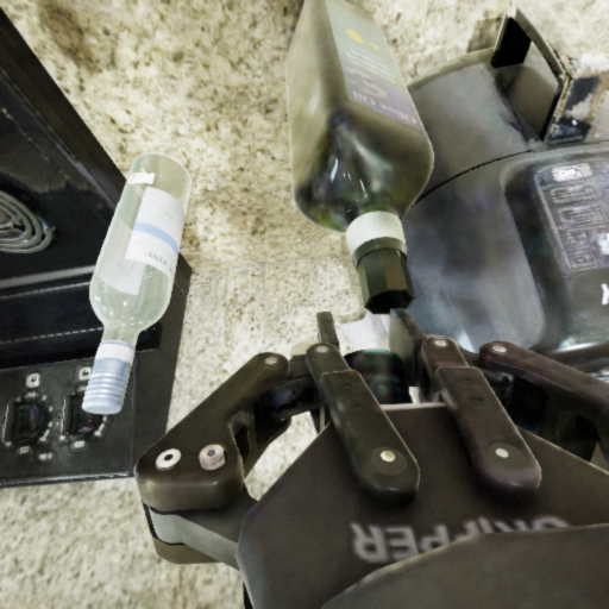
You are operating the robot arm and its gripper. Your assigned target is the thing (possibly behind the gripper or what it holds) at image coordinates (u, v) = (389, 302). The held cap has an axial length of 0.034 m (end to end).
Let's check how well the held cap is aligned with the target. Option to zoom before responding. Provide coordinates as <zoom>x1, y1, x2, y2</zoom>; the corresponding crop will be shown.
<zoom>280, 240, 450, 410</zoom>
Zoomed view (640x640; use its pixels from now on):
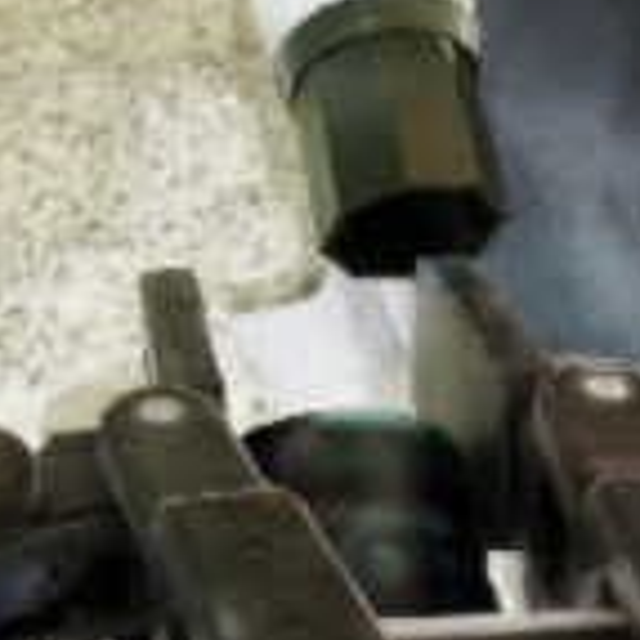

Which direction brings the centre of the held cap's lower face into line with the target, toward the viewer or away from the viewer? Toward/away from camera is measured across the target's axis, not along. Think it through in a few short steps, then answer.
Leading end at (331, 477), target at (413, 234)
Gap along the axis ≈ 34.7 mm
Pushed straight on, it lands at (291, 234)
Its miss has a component of 23.0 px toward the viewer
Scale that way ≈ 3.86 px/mm
Offset = 23.0 / 3.86 = 6.0 mm
Answer: away

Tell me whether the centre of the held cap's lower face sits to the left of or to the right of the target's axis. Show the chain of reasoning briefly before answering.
Leading end at (331, 477), target at (413, 234)
Gap along the axis ≈ 34.7 mm
Pushed straight on, it lands at (291, 234)
Its miss has a component of 120.5 px to the left
Scale that way ≈ 7.56 px/mm
Offset = 120.5 / 7.56 = 15.9 mm
Answer: left

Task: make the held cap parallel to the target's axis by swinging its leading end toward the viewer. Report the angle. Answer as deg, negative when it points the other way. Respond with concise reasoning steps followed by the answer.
Leading end at (331, 477)
10 mm back along its center line: (344, 554)
If it were straight, that would be at (344, 559)
The difference has a component of 3.9 px toward the viewer
At about 2.8 px/mm, that's 3.9 / 2.8 = 1.4 mm
Its tail end leans asin(1.4 / 10) = 8° that way, so its leading end points away from the viewer
Answer: 8
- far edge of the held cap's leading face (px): (347, 535)
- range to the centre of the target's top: 17.9 cm
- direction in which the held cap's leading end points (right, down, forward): [-0.04, -0.76, 0.65]
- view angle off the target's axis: 59°
